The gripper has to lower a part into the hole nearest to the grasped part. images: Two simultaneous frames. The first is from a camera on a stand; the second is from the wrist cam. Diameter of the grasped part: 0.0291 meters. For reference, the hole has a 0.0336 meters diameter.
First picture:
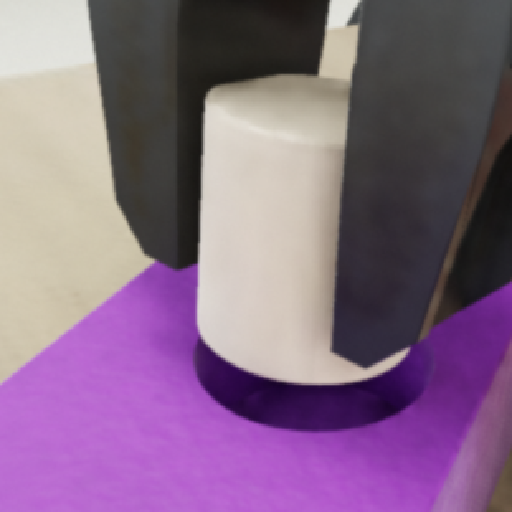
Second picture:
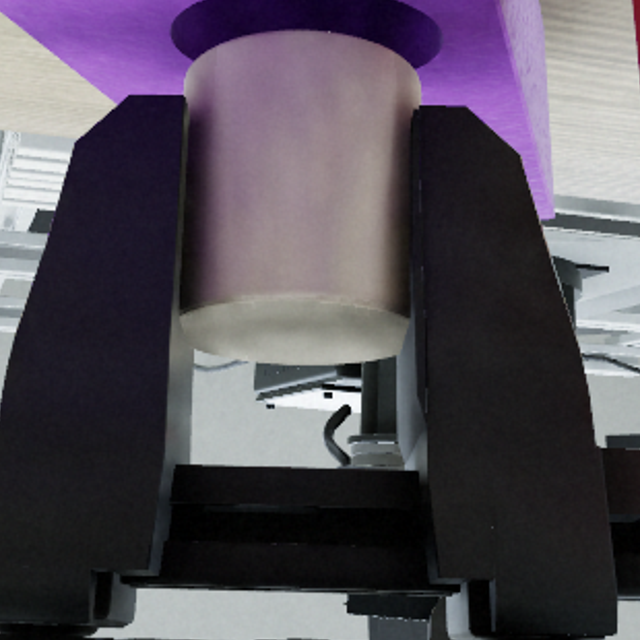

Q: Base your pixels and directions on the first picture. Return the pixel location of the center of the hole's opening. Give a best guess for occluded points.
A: (315, 352)
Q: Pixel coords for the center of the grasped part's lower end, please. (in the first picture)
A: (305, 328)
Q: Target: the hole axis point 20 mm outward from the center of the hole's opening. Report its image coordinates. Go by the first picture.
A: (318, 225)
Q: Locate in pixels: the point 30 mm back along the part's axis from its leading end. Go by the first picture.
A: (329, 111)
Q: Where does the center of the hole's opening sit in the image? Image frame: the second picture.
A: (306, 41)
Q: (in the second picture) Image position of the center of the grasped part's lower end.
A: (302, 84)
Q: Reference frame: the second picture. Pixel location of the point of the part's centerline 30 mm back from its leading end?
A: (297, 329)
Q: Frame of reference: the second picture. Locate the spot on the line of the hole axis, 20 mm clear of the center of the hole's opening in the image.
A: (301, 201)
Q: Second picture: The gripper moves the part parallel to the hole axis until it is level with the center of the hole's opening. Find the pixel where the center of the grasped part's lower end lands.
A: (303, 46)
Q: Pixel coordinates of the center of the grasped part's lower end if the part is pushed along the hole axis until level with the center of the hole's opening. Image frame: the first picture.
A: (305, 357)
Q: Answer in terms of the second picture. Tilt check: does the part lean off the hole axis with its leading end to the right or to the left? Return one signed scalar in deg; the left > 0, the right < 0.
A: 0.6
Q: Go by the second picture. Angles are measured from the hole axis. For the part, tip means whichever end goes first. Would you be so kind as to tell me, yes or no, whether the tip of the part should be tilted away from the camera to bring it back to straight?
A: No
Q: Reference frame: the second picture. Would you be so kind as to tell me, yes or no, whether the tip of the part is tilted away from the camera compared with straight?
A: Yes
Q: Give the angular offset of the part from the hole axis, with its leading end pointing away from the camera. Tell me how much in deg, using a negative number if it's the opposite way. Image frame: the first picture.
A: -4.8
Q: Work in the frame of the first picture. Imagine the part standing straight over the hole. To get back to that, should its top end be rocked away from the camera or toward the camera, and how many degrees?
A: Toward the camera, 4.8 degrees.
